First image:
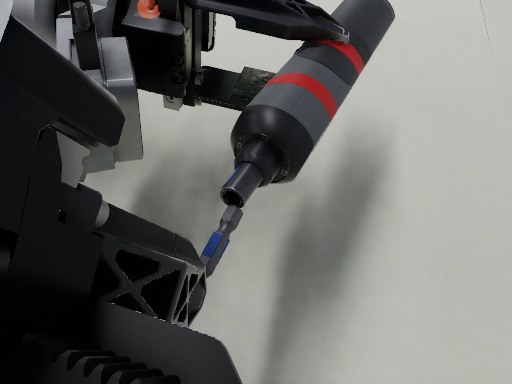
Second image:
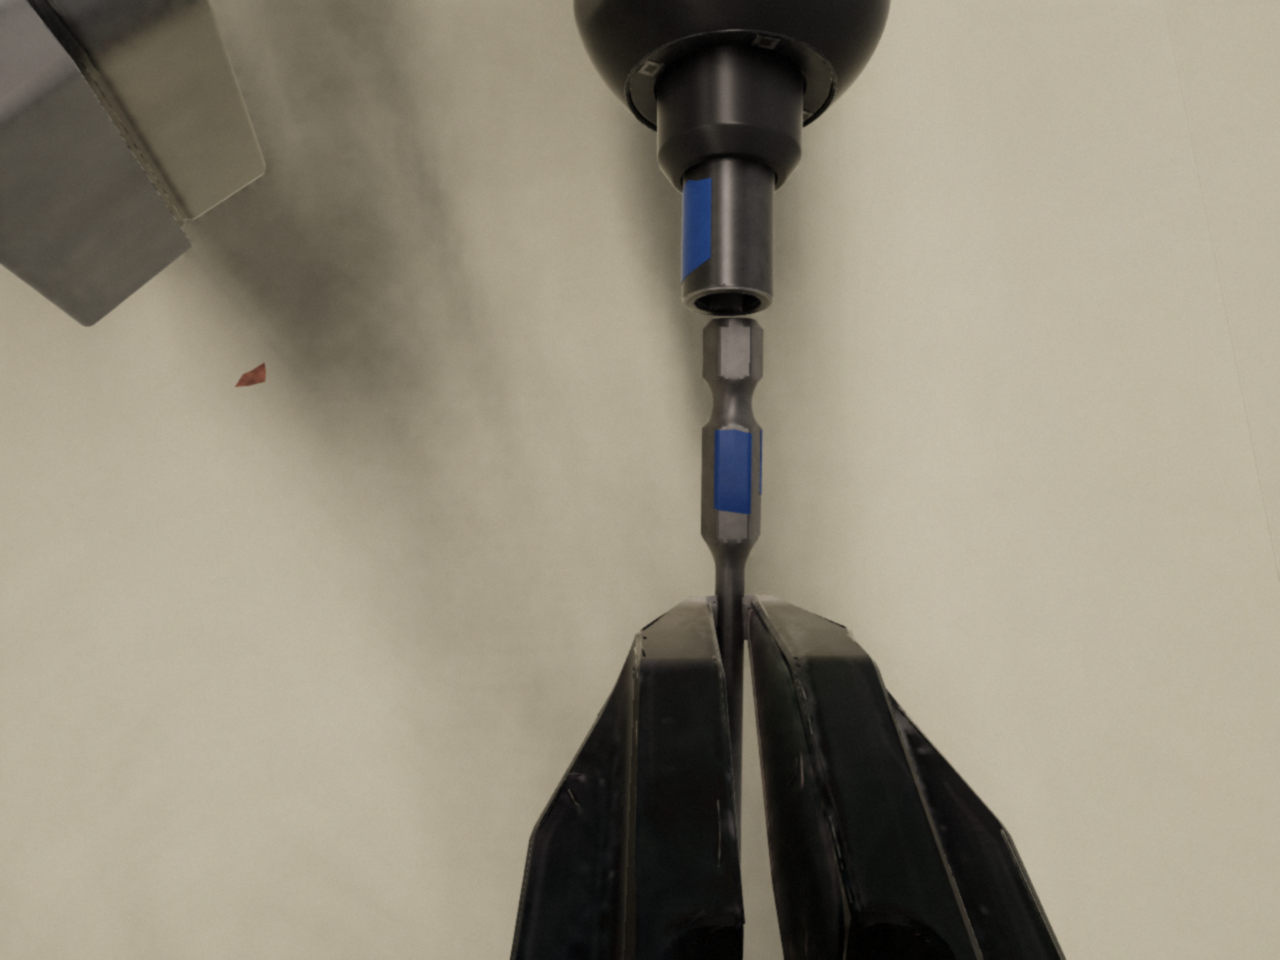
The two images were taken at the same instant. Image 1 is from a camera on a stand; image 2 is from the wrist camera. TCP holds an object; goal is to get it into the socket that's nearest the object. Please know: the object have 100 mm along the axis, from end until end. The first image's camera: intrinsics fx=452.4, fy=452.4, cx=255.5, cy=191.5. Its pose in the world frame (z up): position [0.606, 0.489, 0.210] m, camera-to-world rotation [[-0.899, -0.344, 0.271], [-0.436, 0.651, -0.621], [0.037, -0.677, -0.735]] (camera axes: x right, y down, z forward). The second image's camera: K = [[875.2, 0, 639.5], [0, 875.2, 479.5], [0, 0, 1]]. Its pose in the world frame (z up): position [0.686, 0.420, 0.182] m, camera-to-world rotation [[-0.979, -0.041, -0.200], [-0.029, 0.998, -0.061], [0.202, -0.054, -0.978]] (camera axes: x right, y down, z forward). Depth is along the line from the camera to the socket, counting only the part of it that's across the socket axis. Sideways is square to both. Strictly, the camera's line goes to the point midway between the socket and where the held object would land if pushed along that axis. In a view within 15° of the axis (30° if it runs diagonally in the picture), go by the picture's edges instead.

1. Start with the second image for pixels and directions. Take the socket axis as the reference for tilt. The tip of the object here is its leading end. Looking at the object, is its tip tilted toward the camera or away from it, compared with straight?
toward
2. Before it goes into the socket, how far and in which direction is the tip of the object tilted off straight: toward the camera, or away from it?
11° toward the camera
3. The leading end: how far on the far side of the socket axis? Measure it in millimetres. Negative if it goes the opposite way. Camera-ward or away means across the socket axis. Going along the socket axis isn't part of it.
+4.8
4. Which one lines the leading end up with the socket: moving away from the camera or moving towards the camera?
towards
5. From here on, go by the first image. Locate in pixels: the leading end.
[235, 209]
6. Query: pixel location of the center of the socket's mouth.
[231, 198]
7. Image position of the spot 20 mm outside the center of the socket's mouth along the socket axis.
[203, 236]
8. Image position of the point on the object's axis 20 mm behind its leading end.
[211, 255]
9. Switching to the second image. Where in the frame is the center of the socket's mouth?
[727, 303]
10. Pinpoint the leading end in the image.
[733, 319]
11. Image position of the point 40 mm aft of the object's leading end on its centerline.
[729, 654]
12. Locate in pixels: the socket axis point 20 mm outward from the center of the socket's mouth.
[725, 480]
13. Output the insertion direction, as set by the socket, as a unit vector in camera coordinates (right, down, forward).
[0.02, -0.99, 0.10]
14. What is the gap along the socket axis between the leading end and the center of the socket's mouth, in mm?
0.5 mm
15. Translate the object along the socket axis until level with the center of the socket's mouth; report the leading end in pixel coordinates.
[733, 315]
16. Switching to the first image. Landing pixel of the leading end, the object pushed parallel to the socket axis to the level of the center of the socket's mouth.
[236, 208]
